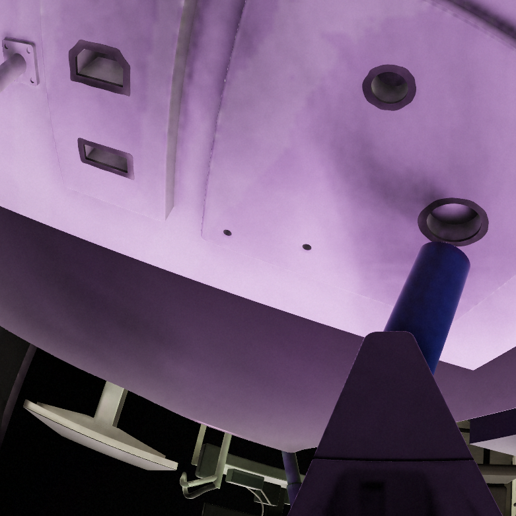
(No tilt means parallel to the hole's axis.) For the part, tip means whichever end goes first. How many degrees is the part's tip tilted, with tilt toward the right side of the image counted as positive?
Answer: 15°
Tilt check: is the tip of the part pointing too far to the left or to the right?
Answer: right
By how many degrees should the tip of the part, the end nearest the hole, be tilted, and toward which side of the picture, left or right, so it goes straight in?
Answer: 15° to the left
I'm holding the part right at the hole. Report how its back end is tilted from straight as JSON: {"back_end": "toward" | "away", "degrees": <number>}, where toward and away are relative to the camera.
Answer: {"back_end": "toward", "degrees": 2}
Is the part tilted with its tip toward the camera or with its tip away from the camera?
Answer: It's tilted 2° with its tip away from the camera.
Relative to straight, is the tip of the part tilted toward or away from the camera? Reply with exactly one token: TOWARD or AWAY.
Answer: AWAY
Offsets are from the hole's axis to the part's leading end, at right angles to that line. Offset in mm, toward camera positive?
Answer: -3 mm
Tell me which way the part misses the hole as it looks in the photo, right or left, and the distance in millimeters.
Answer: Left, 3 millimeters
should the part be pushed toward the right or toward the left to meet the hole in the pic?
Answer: toward the right
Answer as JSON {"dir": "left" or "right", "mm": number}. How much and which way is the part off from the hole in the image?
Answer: {"dir": "left", "mm": 3}
